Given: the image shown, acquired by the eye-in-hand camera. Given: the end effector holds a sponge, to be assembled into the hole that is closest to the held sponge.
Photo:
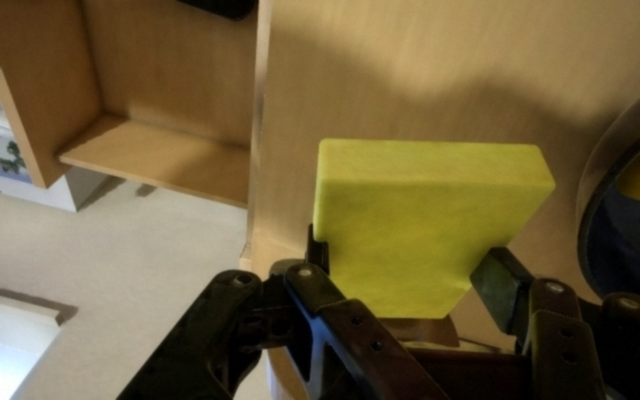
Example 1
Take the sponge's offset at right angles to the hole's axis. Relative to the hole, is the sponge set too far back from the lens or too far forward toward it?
Too far forward toward the lens, 8.0 mm.
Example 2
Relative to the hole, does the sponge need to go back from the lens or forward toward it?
Back from the lens, 8.0 mm.
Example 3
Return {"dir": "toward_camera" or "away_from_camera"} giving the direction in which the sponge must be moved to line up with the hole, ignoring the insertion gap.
{"dir": "away_from_camera"}
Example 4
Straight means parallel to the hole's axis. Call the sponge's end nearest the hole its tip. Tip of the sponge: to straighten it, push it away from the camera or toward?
Toward
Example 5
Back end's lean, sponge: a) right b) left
a
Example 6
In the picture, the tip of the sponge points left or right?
left
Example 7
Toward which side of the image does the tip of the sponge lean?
Left
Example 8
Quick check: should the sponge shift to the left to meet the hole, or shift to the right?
It should shift to the left.
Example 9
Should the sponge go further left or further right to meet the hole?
left
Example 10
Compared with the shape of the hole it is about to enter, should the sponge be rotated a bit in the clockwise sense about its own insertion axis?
Yes
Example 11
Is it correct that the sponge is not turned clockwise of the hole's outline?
Yes
